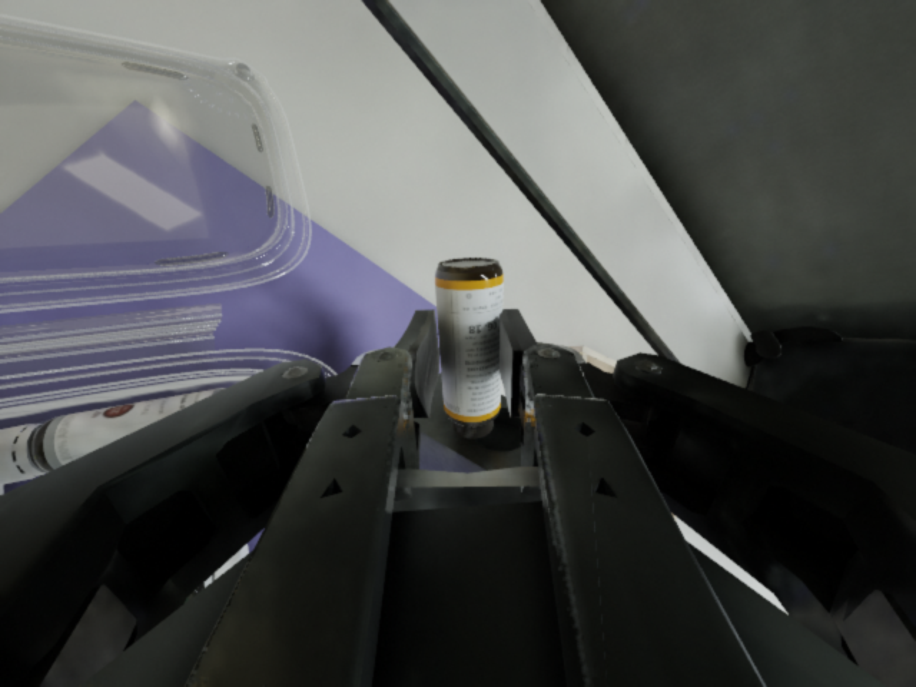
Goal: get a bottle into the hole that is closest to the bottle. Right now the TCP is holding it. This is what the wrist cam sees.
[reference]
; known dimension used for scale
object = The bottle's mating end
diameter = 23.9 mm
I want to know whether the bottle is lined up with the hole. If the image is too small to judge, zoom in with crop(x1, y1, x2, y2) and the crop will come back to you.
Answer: crop(280, 240, 580, 540)
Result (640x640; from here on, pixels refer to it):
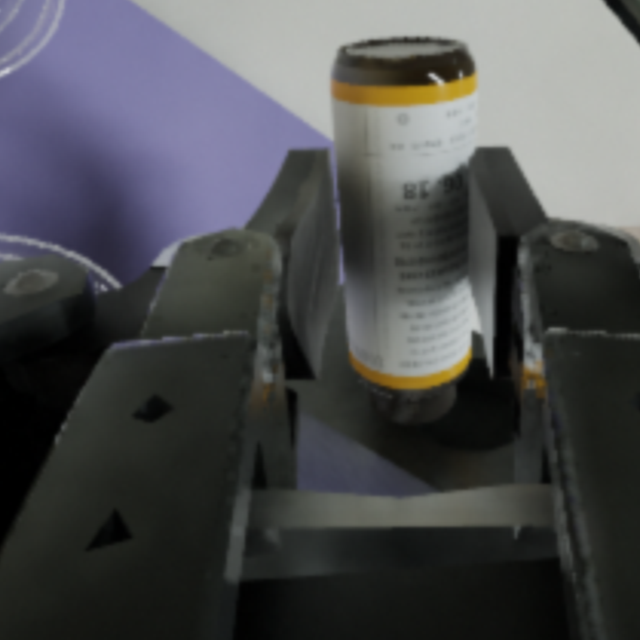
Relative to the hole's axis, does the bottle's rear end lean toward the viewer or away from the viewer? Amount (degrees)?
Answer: 5.4 degrees away
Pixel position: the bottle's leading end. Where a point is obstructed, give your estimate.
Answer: (410, 393)
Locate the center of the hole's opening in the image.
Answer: (468, 400)
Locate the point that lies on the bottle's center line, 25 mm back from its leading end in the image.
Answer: (408, 288)
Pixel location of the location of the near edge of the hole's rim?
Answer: (470, 451)
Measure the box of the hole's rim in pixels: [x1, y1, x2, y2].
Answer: [405, 357, 533, 451]
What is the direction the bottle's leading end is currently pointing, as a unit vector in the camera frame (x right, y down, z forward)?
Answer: [0.04, 0.91, 0.41]
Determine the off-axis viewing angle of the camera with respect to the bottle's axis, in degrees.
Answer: 50.5
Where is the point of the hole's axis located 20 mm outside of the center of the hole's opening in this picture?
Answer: (470, 325)
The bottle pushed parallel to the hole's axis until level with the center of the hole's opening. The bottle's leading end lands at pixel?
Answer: (411, 404)
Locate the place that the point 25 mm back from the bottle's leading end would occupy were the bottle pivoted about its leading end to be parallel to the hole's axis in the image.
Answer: (407, 295)
